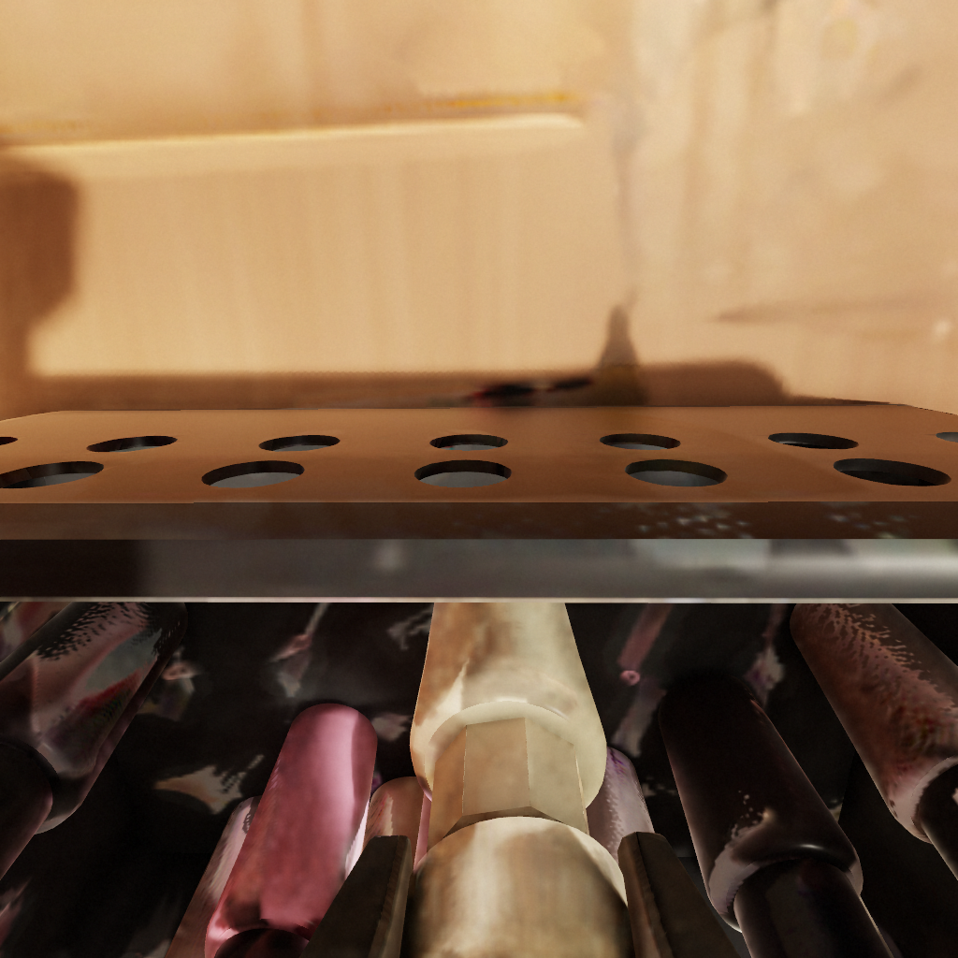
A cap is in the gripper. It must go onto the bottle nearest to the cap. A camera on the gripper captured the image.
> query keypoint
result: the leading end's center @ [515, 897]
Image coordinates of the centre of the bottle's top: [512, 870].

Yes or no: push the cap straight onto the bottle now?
No. Swing the cap's tail end 4° farther from the camera, pivoting on its leading end. Then push it straight on.
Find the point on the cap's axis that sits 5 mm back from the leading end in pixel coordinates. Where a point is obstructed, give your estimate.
[516, 933]
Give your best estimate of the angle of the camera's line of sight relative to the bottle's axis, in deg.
51°
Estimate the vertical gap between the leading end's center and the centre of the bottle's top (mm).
3.8 mm
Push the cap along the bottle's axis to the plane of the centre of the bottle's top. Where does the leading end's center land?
[514, 870]
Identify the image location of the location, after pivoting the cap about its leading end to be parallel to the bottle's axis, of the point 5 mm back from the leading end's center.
[516, 935]
